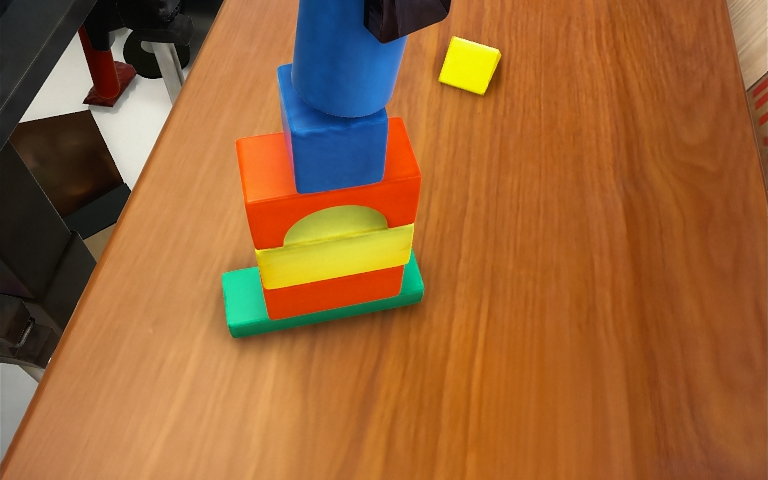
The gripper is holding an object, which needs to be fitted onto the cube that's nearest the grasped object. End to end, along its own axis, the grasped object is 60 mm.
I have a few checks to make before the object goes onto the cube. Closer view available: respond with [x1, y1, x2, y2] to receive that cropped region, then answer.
[180, 0, 460, 280]
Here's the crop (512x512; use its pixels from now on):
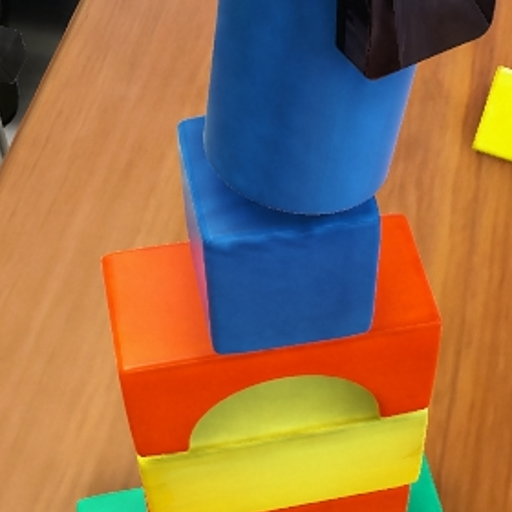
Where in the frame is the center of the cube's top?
[276, 165]
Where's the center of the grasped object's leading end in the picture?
[296, 153]
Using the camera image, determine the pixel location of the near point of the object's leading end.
[299, 218]
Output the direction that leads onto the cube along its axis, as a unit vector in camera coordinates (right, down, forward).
[-0.05, 0.55, 0.84]
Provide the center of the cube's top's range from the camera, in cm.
19.8 cm
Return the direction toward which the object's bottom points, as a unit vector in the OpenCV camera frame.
[-0.19, 0.60, 0.78]
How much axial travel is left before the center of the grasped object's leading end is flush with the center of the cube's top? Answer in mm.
4 mm
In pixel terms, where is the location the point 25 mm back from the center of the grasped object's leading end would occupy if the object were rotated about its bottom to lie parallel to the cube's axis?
[295, 23]
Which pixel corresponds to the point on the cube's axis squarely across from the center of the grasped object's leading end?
[275, 148]
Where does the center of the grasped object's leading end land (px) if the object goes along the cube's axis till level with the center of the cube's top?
[296, 170]
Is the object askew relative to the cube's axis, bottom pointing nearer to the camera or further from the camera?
Nearer
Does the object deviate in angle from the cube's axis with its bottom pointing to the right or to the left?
Left
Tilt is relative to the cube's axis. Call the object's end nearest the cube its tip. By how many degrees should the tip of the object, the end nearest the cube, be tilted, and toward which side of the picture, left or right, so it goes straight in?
8.3° to the right
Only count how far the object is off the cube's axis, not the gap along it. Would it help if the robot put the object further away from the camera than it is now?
Yes
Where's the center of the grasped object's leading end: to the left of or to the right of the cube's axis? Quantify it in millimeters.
Right, 3 mm
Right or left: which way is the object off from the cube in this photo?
It's off to the right.
